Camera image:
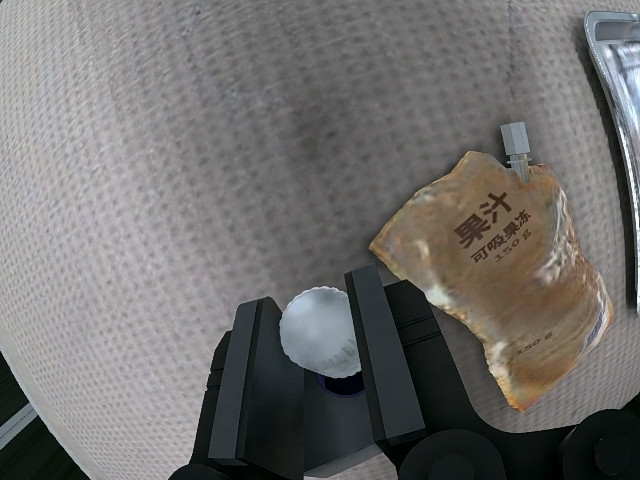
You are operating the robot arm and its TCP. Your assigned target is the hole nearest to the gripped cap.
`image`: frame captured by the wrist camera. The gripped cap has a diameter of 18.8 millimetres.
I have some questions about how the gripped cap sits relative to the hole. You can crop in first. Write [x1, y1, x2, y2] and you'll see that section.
[280, 230, 480, 430]
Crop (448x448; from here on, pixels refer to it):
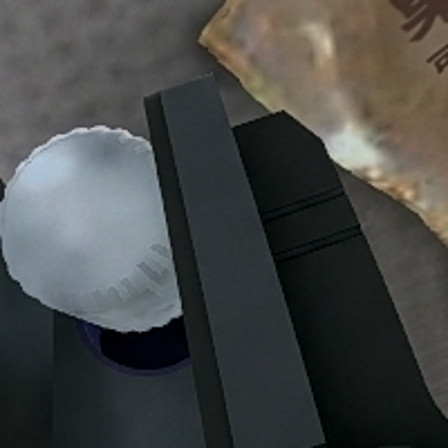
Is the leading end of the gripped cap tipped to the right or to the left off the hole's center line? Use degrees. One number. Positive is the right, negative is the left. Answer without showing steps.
9.4
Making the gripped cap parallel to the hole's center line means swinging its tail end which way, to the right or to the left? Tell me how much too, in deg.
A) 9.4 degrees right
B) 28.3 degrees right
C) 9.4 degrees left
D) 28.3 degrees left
A
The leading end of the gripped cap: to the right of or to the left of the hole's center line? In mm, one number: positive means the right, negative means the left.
0
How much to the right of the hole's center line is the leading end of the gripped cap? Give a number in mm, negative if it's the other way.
0
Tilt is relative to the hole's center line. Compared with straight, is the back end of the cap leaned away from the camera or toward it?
Toward the camera
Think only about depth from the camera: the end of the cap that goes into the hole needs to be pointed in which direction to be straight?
Toward the camera
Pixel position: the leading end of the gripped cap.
[135, 256]
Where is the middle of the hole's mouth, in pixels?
[150, 303]
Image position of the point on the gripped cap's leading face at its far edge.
[108, 190]
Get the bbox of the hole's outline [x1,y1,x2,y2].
[81, 242, 221, 369]
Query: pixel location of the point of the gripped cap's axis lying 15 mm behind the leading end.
[98, 226]
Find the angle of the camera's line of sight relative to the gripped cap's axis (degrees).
18.8 degrees
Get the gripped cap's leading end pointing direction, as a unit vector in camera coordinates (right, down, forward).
[0.31, 0.51, 0.80]
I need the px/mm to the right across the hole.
7.2
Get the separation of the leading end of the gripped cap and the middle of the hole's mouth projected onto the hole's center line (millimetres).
15 mm
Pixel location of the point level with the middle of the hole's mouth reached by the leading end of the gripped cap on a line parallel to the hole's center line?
[152, 302]
